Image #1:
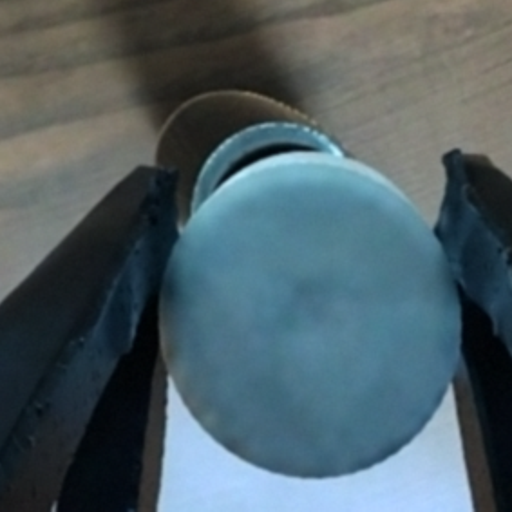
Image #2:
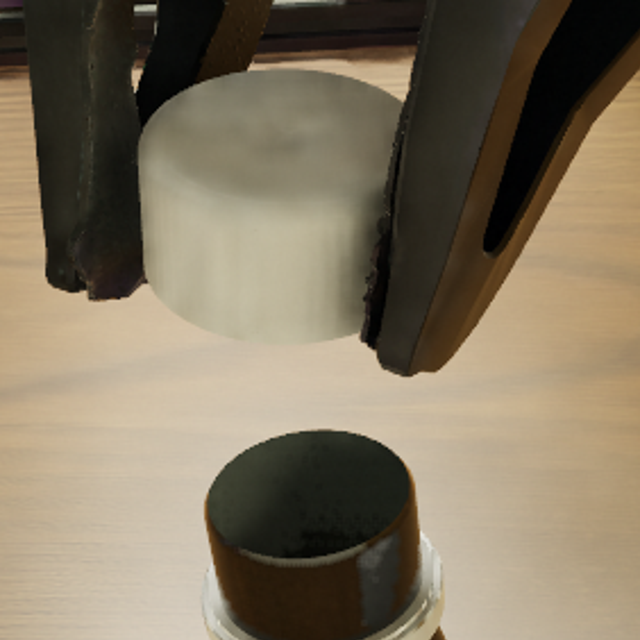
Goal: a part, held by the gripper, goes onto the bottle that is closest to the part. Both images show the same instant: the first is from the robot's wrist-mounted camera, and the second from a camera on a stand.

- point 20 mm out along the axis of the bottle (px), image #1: (300, 249)
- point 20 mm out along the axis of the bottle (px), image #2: (288, 350)
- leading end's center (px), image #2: (286, 259)
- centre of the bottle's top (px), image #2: (308, 491)

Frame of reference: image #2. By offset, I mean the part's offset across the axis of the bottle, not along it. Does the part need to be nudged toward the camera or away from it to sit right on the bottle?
Toward it

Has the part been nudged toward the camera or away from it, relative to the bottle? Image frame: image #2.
Away from it

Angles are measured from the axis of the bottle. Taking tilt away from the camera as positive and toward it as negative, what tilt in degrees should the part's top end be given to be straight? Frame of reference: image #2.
+4°

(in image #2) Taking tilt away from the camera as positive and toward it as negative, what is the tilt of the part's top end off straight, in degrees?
-4°
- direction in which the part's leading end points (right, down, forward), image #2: [-0.03, 0.77, 0.64]

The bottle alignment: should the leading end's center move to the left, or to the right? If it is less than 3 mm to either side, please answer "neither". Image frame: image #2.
neither

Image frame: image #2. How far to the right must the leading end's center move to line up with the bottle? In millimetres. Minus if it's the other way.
-1.3
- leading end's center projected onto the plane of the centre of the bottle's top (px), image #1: (286, 239)
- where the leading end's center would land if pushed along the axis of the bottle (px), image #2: (317, 480)
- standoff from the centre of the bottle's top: 30.4 mm
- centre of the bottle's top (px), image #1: (286, 225)
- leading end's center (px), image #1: (309, 285)
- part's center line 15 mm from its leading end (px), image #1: (307, 318)

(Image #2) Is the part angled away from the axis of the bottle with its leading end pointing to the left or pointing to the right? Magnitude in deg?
left, 6°

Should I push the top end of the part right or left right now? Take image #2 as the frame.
Left
